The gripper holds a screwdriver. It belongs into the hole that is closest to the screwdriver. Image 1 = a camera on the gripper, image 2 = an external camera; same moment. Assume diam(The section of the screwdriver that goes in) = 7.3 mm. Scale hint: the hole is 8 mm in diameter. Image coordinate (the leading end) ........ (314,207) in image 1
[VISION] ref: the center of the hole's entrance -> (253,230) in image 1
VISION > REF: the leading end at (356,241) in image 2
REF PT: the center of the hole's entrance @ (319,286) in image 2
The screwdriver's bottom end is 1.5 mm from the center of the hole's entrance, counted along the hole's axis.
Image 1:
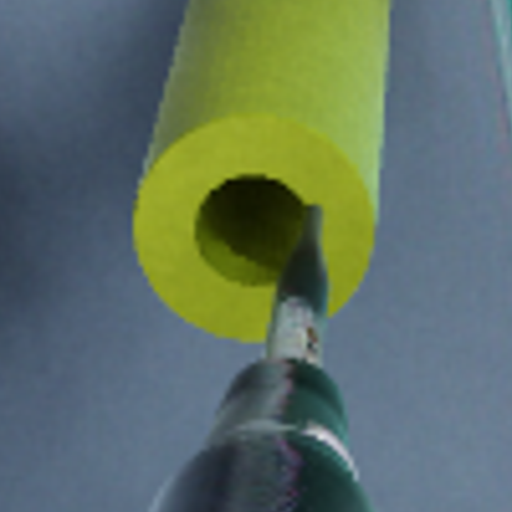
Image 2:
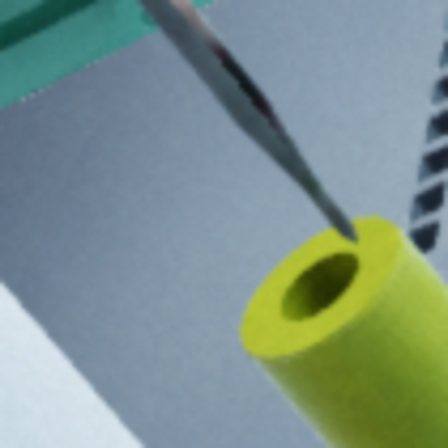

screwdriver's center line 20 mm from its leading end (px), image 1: (298,315)
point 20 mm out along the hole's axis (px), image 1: (233,351)
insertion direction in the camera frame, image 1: [0.04, -0.25, 0.97]
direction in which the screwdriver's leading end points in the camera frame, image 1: [0.05, -0.22, 0.97]
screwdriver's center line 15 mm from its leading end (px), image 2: (252,112)
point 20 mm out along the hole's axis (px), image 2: (178,119)
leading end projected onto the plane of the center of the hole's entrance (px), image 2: (366,254)
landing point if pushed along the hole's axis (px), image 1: (315,199)

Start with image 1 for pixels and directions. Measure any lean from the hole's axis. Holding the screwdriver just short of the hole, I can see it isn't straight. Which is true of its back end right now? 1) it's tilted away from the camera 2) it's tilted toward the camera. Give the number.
2

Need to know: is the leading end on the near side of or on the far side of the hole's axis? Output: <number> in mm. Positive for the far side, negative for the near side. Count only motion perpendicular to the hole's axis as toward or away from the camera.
-2.9

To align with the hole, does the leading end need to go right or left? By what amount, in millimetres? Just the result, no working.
3.8 mm left

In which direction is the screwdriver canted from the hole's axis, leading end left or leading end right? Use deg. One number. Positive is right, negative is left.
1

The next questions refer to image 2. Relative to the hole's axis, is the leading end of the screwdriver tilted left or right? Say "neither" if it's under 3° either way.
neither

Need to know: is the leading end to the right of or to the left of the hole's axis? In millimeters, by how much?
4.7 mm right

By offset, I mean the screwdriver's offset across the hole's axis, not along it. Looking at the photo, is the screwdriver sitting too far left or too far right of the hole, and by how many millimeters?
Too far right, 4.7 mm
